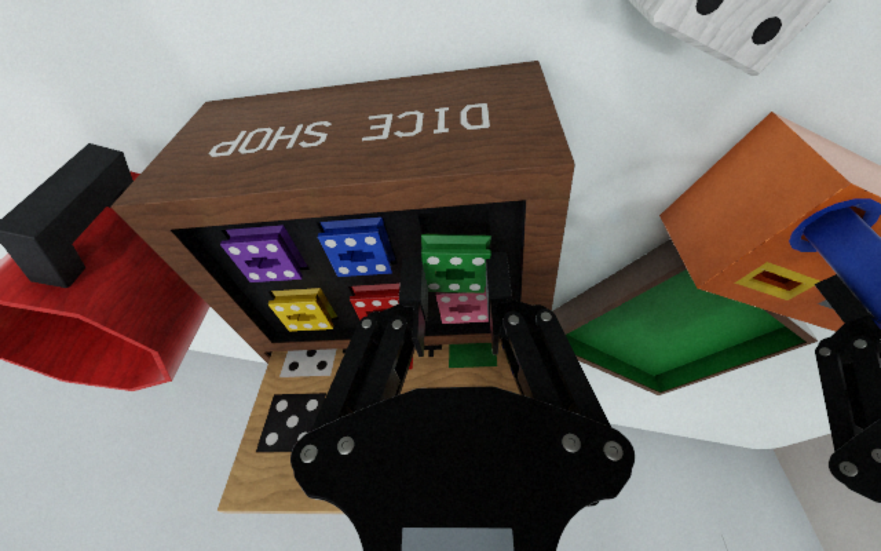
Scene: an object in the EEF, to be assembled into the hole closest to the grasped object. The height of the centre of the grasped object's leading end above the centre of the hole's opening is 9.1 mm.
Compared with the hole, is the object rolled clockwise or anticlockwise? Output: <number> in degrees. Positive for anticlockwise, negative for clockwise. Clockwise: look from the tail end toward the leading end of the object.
-8
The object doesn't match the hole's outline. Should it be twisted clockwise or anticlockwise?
anticlockwise
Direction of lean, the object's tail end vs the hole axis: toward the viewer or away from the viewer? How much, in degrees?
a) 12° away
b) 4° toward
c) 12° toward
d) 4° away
d
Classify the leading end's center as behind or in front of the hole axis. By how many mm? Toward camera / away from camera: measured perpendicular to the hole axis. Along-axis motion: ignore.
in front, 0.1 mm
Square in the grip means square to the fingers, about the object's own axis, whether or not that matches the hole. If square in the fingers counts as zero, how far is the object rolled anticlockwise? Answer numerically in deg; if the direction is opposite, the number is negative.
-6
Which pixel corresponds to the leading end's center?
[455, 252]
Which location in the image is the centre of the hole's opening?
[456, 237]
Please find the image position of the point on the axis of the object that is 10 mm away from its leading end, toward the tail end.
[455, 272]
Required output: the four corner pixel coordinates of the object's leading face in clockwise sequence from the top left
[423, 231], [488, 232], [482, 271], [425, 270]
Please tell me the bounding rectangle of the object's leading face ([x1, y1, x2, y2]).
[423, 231, 488, 271]
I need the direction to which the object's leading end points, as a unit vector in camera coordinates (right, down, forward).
[0.02, -0.80, 0.60]
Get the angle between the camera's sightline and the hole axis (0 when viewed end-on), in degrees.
44°
